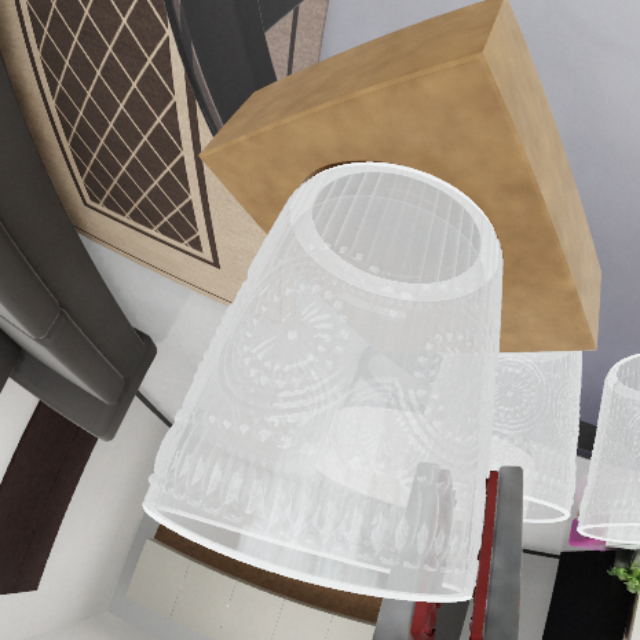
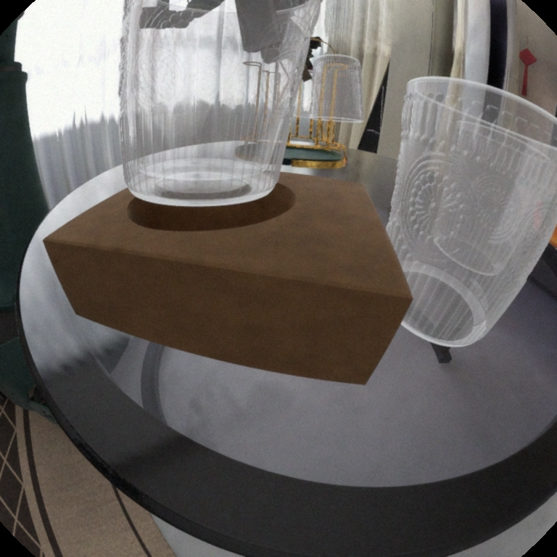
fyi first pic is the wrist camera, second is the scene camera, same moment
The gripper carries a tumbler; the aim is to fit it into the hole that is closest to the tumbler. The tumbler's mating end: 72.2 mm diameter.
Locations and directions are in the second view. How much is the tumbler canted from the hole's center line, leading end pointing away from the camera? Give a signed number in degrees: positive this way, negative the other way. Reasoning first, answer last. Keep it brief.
If it were straight, the tumbler would be seen about 74° from end-on
It's seen about 75° from end-on
Its tail end leans 75 - 74 = 1° away from the camera, so its leading end points toward the camera
So: -1
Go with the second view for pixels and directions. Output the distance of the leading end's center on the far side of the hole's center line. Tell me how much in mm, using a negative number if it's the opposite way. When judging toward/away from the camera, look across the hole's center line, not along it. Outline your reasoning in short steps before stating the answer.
The second view: leading end at [201, 185], hole at [210, 194]
The first view: leading end at [394, 234], hole at [393, 246]
Let g be the gap along the axis, d the offset away from the second view's camera, and s the offset to the right in the second view
s ≈ -4.0 mm
In the second view it looks 4.4 mm out along the axis: 0.95 g + 0.3 d + 0.01 s = 4.4
In the first view it looks -3.5 mm out along the axis: 0.81 g - 0.55 d + 0.21 s = -3.5
Solving: g = 2.1 mm, d = 8.0 mm
So: 8.0
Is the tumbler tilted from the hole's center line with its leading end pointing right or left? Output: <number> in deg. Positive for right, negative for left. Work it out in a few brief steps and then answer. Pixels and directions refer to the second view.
Leading end at [201, 185]
50 mm back along its center line: [210, 74]
If it were straight, that would be at [199, 74]
The difference has a component of 10.3 px right
At about 2.45 px/mm, that's 10.3 / 2.45 = 4.2 mm
Its tail end leans asin(4.2 / 50) = 5° that way, so its leading end points left
So: -5
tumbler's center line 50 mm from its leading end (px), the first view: [351, 385]
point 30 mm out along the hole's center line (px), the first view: [362, 322]
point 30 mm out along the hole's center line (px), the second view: [209, 124]
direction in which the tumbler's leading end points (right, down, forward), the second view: [-0.14, 0.81, 0.57]
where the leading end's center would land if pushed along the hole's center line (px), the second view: [201, 189]
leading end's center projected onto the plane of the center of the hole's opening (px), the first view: [396, 229]
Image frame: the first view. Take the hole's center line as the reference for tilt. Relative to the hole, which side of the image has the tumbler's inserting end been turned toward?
Left
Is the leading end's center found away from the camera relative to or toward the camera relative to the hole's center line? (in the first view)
toward
